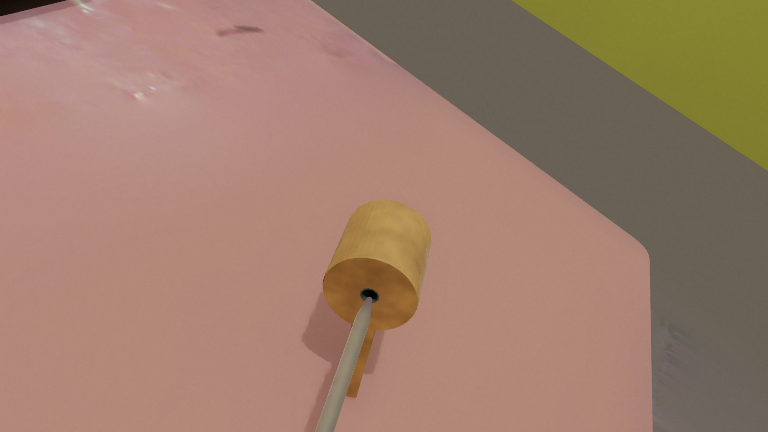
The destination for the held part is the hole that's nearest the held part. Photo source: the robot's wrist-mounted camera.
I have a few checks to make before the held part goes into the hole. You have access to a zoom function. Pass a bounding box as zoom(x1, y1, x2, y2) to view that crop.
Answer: zoom(280, 240, 410, 370)
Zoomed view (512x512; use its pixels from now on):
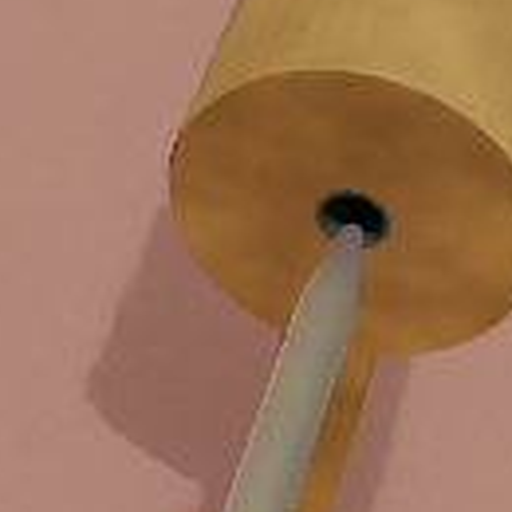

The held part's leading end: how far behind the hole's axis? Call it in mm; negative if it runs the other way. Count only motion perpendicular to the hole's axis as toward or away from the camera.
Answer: -2.3

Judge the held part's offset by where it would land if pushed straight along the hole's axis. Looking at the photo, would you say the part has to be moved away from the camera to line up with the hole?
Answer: Yes

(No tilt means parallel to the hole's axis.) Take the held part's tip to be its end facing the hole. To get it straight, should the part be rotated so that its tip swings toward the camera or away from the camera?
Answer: Away from the camera

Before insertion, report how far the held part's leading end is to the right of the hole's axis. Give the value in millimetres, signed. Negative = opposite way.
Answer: 0.3

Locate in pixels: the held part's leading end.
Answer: (352, 231)

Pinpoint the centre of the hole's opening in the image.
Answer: (352, 219)

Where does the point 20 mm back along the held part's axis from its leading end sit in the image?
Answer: (281, 441)

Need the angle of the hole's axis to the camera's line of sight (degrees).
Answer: 45°

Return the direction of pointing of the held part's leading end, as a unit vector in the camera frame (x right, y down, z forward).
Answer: [0.21, -0.58, 0.79]

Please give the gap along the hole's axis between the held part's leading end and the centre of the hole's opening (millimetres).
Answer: 3.5 mm

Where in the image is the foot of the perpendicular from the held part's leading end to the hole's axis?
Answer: (342, 251)

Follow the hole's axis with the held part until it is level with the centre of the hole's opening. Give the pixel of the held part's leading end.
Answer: (363, 199)

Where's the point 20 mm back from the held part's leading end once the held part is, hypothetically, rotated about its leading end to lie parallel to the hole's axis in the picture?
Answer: (286, 437)
